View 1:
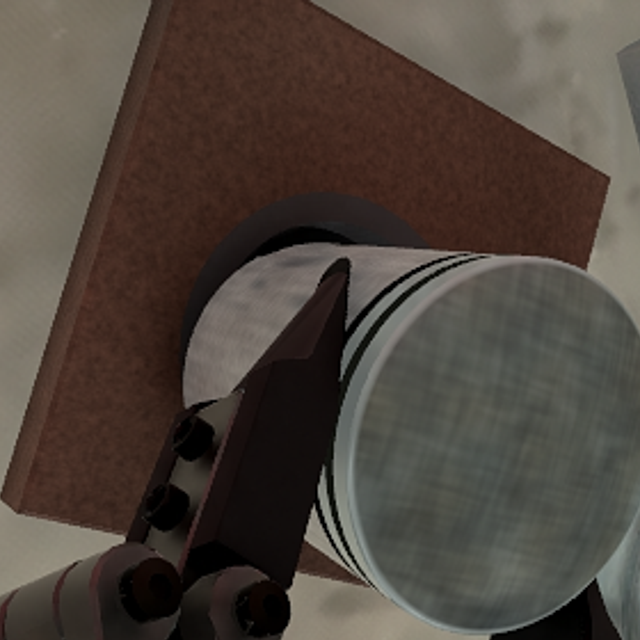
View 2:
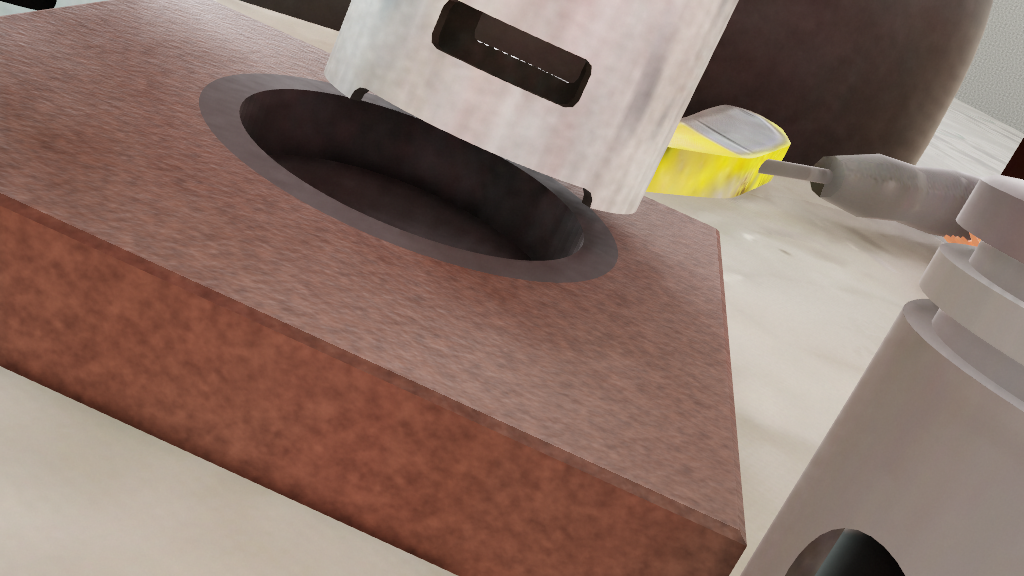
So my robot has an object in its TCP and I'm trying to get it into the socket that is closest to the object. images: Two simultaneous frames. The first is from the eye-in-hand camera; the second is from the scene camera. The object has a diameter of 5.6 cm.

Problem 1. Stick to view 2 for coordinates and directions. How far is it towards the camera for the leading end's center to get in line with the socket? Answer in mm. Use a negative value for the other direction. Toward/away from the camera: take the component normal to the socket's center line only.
+6

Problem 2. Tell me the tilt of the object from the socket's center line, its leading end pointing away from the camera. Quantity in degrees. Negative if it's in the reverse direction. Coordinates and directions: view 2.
-6

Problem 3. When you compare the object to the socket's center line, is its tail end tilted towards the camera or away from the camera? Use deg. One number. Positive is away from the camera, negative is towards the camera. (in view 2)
+6

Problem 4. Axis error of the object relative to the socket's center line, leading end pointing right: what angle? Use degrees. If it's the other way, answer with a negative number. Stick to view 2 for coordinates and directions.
-1

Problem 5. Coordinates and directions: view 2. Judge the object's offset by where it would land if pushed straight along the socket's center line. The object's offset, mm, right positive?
8 mm

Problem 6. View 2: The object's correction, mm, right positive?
-8 mm
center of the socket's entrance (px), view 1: (334,357)
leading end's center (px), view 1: (313,379)
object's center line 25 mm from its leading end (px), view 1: (372,400)
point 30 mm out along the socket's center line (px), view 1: (411,362)
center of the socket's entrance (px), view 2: (418,168)
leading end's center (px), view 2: (483,138)
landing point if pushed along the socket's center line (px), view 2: (467,177)
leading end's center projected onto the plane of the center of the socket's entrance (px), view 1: (297,377)
